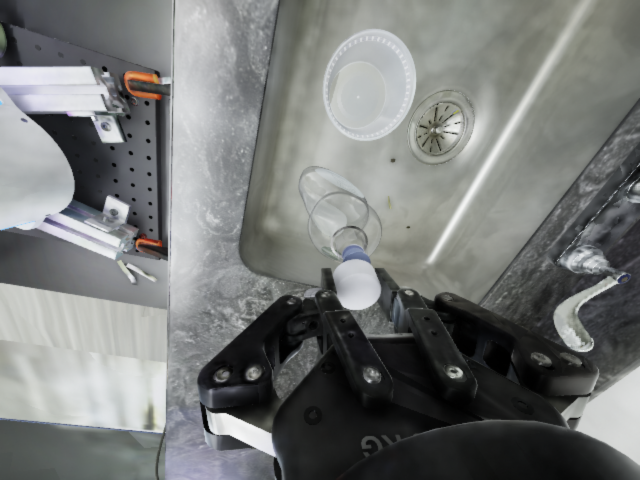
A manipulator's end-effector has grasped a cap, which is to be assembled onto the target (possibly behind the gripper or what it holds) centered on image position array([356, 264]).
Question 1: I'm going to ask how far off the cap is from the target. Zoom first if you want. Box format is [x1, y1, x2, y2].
[300, 220, 400, 320]
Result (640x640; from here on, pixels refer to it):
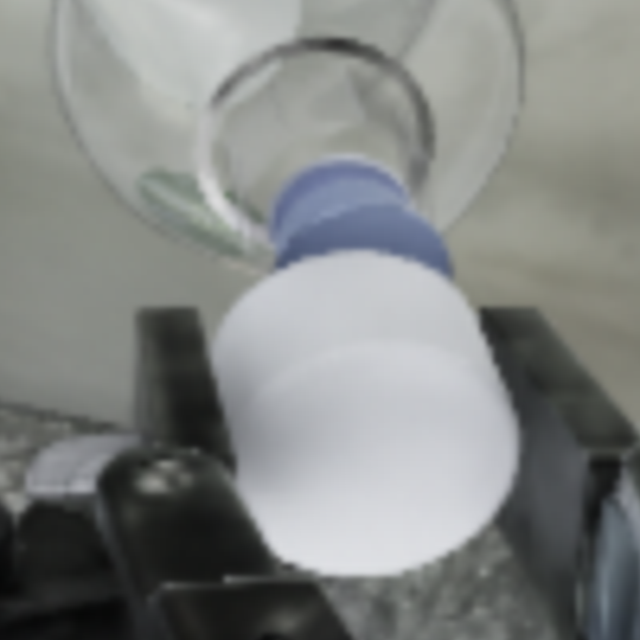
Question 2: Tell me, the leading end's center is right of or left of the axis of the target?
left
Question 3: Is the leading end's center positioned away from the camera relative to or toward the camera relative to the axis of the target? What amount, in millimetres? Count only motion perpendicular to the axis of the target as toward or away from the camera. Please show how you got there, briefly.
Leading end at (343, 368), target at (362, 284)
Gap along the axis ≈ 1.7 mm
Pushed straight on, it lands at (341, 359)
Its miss has a component of 65.6 px away from the camera
Scale that way ≈ 7.17 px/mm
Offset = 65.6 / 7.17 = 9.1 mm
Final answer: away, 9.1 mm
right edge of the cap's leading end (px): (479, 328)
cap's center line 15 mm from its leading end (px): (369, 454)
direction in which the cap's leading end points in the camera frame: [-0.05, -0.46, 0.89]
